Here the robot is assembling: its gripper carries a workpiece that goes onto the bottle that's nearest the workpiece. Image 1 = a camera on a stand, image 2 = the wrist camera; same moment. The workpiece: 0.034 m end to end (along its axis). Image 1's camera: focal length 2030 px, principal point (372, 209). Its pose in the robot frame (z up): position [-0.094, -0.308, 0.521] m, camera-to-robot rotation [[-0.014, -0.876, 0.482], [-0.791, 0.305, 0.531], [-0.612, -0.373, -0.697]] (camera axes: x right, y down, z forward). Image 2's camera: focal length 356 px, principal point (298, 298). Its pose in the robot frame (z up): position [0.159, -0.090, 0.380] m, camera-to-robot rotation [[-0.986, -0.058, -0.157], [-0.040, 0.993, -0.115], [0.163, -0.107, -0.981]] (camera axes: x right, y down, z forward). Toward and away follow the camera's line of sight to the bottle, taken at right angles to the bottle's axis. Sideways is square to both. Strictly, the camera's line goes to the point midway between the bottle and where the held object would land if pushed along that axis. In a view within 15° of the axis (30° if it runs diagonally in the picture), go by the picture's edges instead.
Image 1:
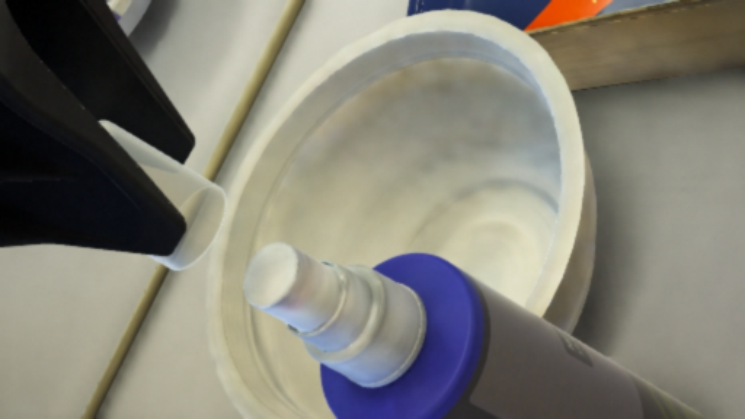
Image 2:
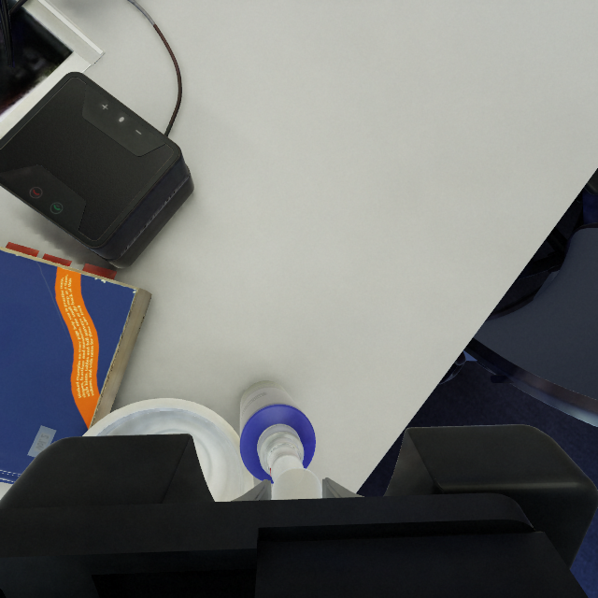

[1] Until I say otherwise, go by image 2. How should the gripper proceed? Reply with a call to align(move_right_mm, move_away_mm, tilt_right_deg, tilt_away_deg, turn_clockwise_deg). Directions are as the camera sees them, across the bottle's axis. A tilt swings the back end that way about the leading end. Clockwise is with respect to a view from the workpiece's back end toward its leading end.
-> align(-0.9, 1.9, 10, -4, 0)
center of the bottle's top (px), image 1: (268, 273)
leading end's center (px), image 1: (195, 227)
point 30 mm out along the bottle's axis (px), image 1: (185, 228)
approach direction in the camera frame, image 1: [0.61, 0.37, 0.70]
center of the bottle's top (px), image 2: (287, 472)
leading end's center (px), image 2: (296, 491)
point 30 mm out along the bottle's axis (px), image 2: (296, 497)
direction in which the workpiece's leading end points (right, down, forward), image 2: [-0.02, -0.02, 1.00]
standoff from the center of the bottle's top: 29 mm
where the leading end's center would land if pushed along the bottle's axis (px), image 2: (288, 468)
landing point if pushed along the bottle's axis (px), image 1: (275, 271)

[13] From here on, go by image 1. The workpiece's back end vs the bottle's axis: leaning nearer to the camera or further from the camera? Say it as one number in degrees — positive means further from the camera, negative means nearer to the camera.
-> 11

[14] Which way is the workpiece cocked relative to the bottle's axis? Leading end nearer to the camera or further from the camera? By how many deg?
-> 11° nearer

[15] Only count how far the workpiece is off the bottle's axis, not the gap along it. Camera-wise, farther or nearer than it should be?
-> Nearer

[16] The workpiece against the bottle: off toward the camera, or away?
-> toward the camera
